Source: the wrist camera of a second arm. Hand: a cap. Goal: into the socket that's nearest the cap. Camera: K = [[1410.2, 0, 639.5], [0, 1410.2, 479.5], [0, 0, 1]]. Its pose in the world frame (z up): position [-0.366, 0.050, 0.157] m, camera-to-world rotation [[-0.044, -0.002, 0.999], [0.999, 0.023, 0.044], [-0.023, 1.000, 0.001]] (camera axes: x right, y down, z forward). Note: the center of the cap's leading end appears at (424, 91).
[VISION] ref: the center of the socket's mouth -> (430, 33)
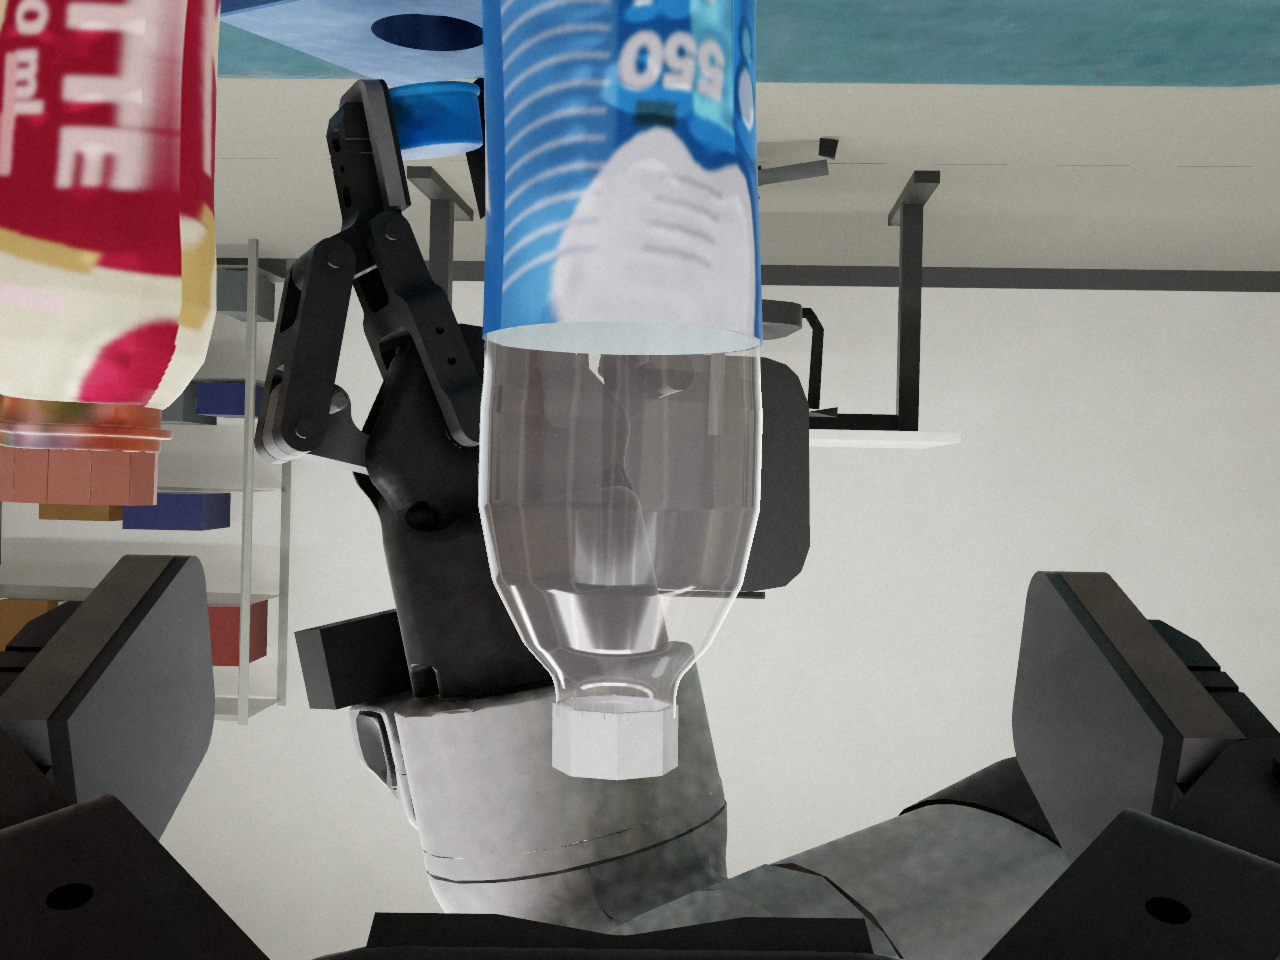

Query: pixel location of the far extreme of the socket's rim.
(429, 50)
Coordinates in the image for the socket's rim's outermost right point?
(489, 37)
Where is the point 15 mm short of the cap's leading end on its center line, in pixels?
(431, 143)
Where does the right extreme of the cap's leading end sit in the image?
(480, 85)
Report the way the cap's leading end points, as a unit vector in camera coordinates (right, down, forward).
[-0.13, -0.99, -0.09]
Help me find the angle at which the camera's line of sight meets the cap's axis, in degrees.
79°
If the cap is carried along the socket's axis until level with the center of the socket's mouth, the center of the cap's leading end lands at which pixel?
(425, 35)
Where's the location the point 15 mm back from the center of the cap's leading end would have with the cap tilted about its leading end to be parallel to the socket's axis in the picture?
(422, 142)
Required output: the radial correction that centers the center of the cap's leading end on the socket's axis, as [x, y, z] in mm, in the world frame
[-2.3, 1.6, 0.0]
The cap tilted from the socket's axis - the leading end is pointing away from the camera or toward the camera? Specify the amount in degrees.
toward, 4°
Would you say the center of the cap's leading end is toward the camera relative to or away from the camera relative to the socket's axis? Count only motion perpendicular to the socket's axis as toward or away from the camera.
away
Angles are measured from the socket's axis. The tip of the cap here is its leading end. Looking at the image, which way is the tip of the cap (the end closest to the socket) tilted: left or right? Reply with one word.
left
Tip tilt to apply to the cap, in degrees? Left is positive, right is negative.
-10°
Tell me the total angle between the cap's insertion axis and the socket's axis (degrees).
10°
